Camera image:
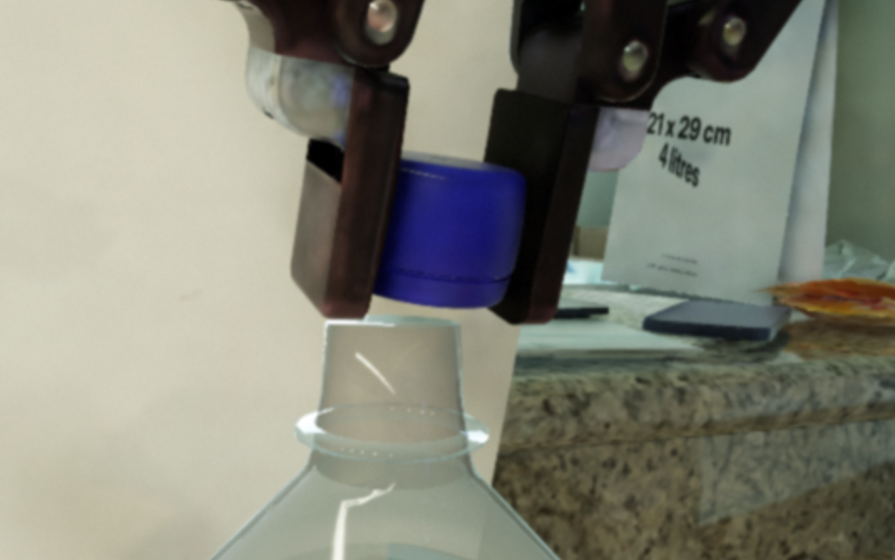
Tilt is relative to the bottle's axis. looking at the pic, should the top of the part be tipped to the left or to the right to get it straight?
left
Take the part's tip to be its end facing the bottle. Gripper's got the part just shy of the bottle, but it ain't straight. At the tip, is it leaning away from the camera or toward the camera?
Away
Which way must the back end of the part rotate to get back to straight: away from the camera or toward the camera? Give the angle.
Away from the camera, 8°
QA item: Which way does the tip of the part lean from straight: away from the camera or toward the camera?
The tip leans 8° away from the camera.
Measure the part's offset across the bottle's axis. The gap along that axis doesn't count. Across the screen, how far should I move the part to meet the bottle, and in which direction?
4.4 mm to the left
